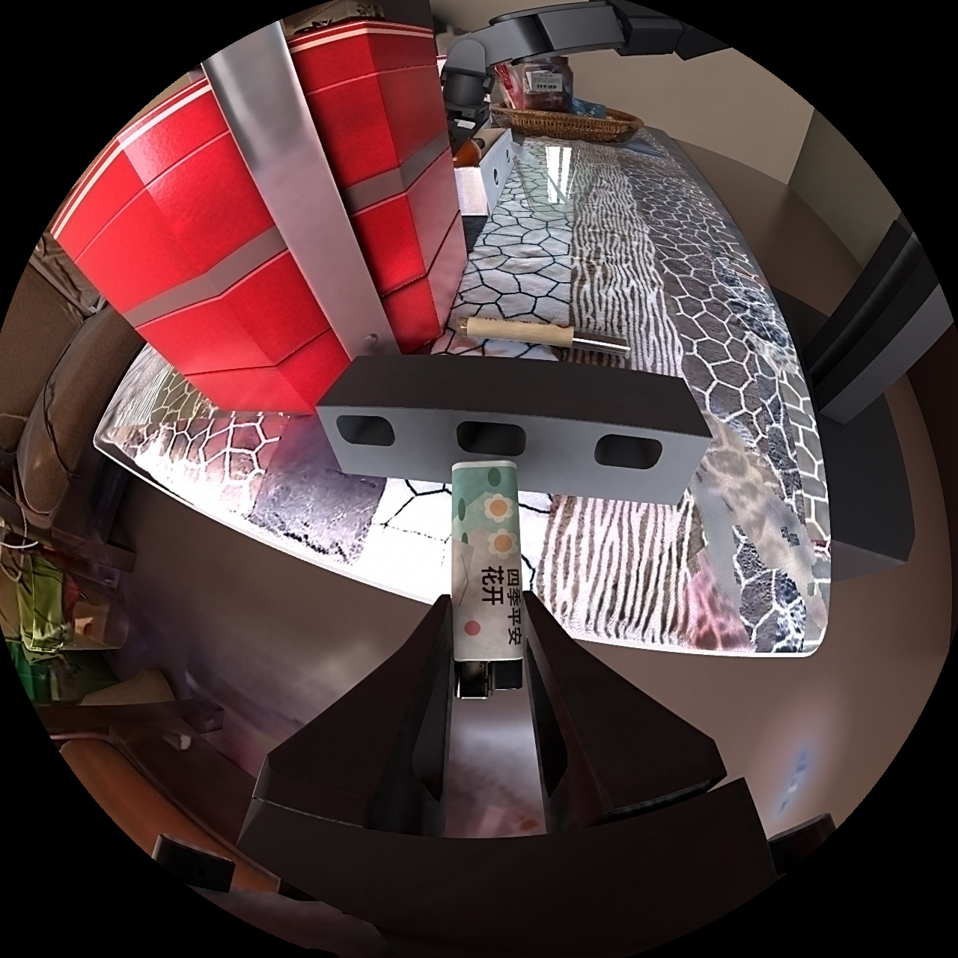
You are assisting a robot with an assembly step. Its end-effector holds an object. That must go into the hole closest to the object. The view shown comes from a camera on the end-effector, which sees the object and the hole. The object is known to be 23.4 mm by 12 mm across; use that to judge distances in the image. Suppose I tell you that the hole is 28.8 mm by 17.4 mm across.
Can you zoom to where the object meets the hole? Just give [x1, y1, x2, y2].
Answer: [240, 360, 650, 770]
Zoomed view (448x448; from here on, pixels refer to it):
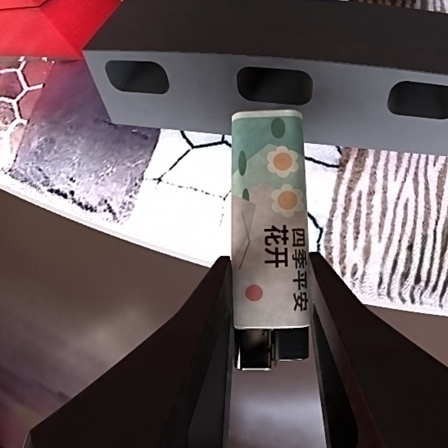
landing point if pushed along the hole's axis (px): (274,81)
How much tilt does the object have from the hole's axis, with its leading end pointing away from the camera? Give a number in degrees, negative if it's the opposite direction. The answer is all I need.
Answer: -19
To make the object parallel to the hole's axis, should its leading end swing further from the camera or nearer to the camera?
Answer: further
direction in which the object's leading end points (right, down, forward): [-0.02, -0.93, 0.36]
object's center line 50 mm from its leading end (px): (270,269)
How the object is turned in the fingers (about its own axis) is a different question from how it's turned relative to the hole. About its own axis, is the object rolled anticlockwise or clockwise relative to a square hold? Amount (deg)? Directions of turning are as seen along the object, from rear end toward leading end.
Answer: anticlockwise, 1°
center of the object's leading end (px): (267,116)
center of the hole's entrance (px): (274,86)
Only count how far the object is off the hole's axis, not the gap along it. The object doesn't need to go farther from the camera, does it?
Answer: Yes, it does.
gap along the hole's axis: 18 mm
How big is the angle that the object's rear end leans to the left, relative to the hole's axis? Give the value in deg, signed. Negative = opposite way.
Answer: -13
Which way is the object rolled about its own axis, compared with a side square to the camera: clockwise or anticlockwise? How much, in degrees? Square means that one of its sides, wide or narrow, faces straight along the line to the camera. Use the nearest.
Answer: anticlockwise, 2°
